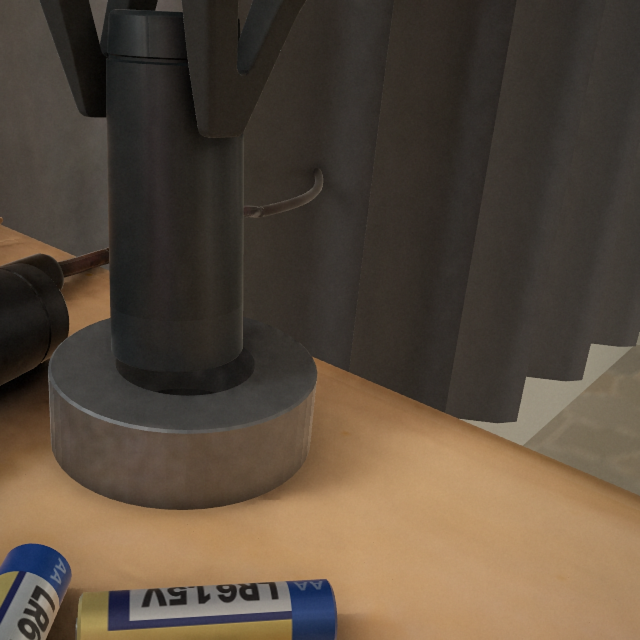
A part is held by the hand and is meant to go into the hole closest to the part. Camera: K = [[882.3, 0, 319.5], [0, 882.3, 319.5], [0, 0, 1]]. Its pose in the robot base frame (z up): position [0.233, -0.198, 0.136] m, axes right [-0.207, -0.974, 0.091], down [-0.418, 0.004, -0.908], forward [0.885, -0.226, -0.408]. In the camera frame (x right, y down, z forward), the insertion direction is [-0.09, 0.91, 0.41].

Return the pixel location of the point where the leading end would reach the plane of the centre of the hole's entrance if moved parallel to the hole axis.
(177, 362)
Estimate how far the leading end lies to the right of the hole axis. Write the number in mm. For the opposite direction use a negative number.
-2
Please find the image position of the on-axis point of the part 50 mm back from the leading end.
(176, 164)
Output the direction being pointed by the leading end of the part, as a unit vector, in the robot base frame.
[-0.10, -0.03, -0.99]
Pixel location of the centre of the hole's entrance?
(186, 361)
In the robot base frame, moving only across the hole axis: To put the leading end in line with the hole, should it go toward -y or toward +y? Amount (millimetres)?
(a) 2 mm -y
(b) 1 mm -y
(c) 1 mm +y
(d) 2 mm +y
a
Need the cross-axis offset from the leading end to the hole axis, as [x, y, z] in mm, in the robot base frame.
[0.2, -2.4, 0.0]
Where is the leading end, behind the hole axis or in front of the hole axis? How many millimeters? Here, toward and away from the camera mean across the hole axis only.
0 mm
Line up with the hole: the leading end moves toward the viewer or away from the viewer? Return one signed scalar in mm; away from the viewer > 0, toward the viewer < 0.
0
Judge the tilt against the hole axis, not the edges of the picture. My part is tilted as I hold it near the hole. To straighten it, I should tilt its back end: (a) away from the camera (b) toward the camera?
b
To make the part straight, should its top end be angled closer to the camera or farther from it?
It should be angled closer to the camera.
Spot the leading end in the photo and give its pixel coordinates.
(177, 348)
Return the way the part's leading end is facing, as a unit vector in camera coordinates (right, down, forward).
[-0.04, 0.95, 0.32]
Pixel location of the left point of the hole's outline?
(115, 359)
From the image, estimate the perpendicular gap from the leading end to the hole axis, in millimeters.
2 mm
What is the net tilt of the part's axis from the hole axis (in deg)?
6 degrees
